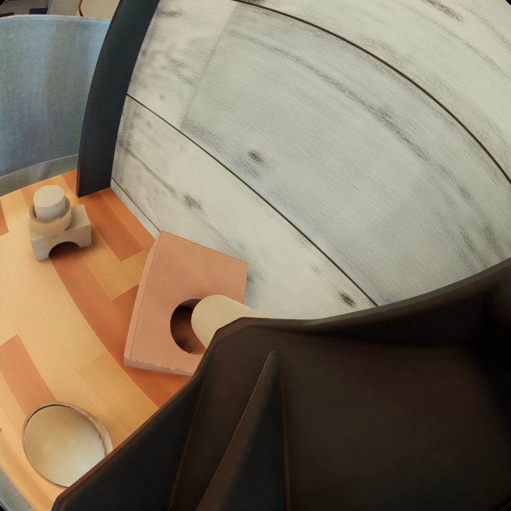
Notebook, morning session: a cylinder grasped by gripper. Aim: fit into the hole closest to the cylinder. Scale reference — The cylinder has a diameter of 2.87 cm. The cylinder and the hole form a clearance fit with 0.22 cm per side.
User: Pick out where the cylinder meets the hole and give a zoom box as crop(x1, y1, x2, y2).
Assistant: crop(110, 270, 260, 420)
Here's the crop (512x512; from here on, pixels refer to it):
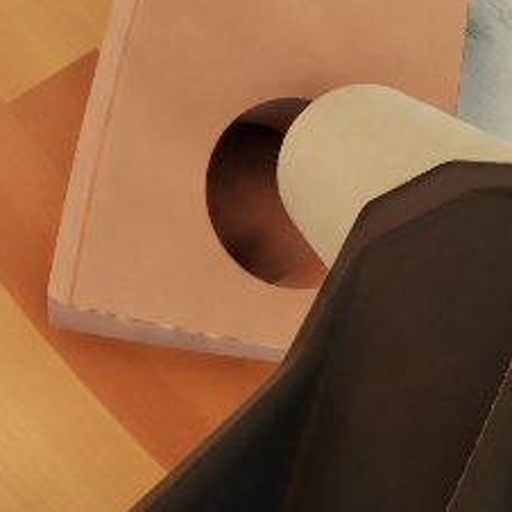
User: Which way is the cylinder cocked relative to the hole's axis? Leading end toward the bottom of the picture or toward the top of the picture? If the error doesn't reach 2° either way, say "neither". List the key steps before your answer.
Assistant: Leading end at (361,169)
10 mm back along its center line: (381,185)
If it were straight, that would be at (389,162)
The difference has a component of 20.5 px toward the bottom of the picture
At about 6.46 px/mm, that's 20.5 / 6.46 = 3.2 mm
Its tail end leans asin(3.2 / 10) = 19° that way, so its leading end points toward the top of the picture
Answer: up
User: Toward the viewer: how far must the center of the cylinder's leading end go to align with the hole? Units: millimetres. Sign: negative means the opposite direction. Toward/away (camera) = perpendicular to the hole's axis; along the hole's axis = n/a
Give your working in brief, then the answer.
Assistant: Leading end at (361,169), hole at (298,192)
Gap along the axis ≈ 9.6 mm
Pushed straight in, it lands at (338,174)
Its miss has a component of 43.0 px away from the viewer
Scale that way ≈ 5.28 px/mm
Offset = 43.0 / 5.28 = 8.1 mm
Answer: 8.1
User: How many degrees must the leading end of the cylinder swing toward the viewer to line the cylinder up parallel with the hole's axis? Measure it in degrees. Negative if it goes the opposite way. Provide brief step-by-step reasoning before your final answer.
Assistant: Leading end at (361,169)
10 mm back along its center line: (381,185)
If it were straight, that would be at (389,162)
The difference has a component of 11.6 px toward the viewer
At about 5.7 px/mm, that's 11.6 / 5.7 = 2.0 mm
Its tail end leans asin(2.0 / 10) = 12° that way, so its leading end points away from the viewer
Answer: 12
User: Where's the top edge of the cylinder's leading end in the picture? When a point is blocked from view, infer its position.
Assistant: (347,85)
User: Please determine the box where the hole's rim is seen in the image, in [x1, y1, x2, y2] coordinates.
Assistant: [205, 97, 384, 289]
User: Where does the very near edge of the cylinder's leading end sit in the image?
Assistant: (277,182)
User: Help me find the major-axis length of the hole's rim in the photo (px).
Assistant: 194 px
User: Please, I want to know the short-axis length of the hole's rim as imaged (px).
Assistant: 177 px
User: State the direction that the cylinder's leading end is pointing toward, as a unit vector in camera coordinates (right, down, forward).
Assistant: [-0.44, -0.01, 0.90]
